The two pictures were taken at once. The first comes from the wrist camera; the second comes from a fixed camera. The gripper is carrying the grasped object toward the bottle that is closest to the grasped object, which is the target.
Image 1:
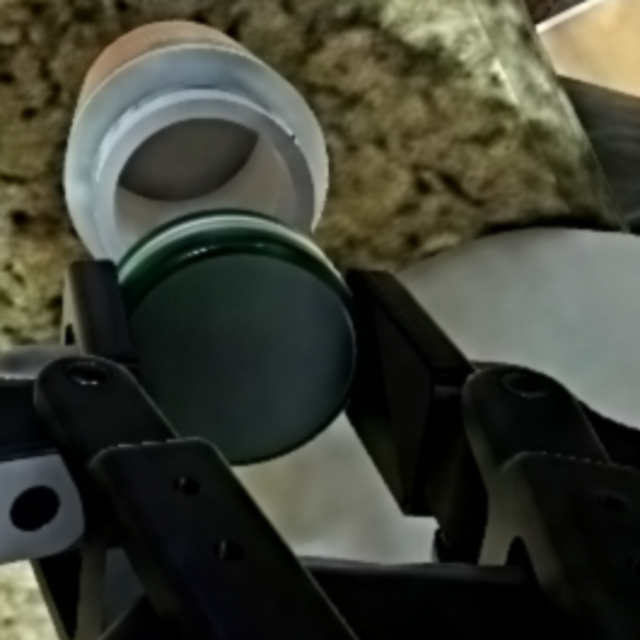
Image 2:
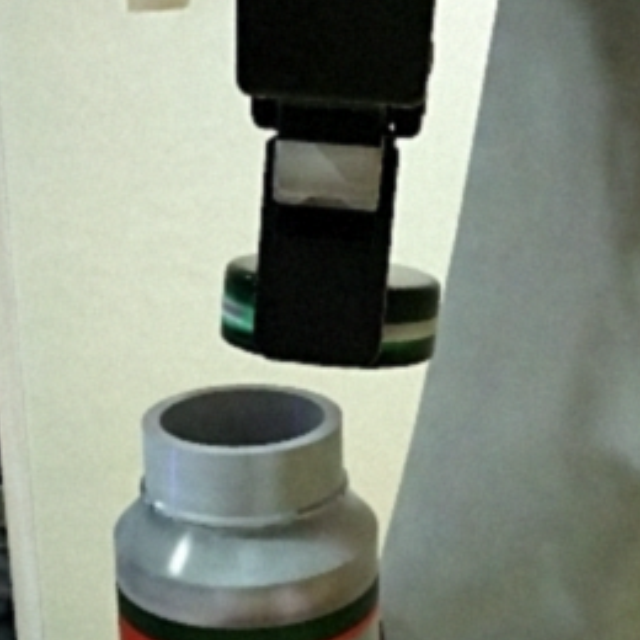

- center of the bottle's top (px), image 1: (203, 205)
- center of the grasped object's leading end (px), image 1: (218, 320)
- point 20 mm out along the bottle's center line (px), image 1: (214, 236)
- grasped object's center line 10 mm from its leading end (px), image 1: (230, 348)
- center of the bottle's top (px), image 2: (242, 416)
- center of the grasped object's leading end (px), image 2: (326, 342)
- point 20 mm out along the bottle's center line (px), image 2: (238, 313)
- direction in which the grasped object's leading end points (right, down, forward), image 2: [-0.08, 0.98, 0.18]
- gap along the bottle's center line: 13.5 mm
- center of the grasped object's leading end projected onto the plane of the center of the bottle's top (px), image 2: (327, 412)
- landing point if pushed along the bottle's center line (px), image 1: (211, 293)
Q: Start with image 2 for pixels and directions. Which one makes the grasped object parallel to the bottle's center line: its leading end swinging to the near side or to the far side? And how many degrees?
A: 5 deg to the far side
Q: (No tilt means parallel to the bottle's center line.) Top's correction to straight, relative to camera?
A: 5° toward the camera.
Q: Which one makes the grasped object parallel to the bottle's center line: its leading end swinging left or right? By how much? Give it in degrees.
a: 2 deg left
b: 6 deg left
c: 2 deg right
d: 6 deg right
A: d
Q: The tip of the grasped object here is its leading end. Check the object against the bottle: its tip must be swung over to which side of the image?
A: Right
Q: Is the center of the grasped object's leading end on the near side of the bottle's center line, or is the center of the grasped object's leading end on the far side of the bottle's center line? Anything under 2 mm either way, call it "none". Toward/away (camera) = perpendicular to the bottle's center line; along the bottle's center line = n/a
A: none
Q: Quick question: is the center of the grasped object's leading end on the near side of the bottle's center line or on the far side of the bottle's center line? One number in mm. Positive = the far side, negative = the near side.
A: 1.2
